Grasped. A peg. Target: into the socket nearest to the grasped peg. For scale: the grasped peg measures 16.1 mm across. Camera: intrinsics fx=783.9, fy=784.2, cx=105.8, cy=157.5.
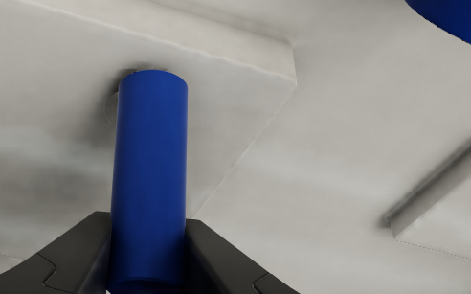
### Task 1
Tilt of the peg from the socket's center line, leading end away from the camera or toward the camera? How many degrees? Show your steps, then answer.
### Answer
If it were straight, the peg would be seen about 47° from end-on
It's seen about 58° from end-on
Its rear end leans 58 - 47 = 11° away from the camera, so its leading end points toward the camera
Final answer: 11° toward

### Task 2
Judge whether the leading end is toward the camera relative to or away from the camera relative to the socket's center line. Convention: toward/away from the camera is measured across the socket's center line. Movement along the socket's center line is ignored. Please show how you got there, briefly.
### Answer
Leading end at (153, 87), socket at (139, 110)
Gap along the axis ≈ 2.3 mm
Pushed straight in, it lands at (153, 80)
Its miss has a component of 31.0 px toward the camera
Scale that way ≈ 2.84 px/mm
Offset = 31.0 / 2.84 = 10.9 mm
Final answer: toward

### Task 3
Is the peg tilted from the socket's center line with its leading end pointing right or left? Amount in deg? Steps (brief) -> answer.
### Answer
Leading end at (153, 87)
30 mm back along its center line: (148, 205)
If it were straight, that would be at (151, 192)
The difference has a component of 2.6 px left
At about 4.73 px/mm, that's 2.6 / 4.73 = 0.5 mm
Its rear end leans asin(0.5 / 30) = 1° that way, so its leading end points right
Final answer: 1° right
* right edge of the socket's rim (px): (173, 111)
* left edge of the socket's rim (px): (104, 110)
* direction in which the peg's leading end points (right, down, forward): [0.06, -0.89, 0.45]
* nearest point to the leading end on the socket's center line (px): (139, 117)
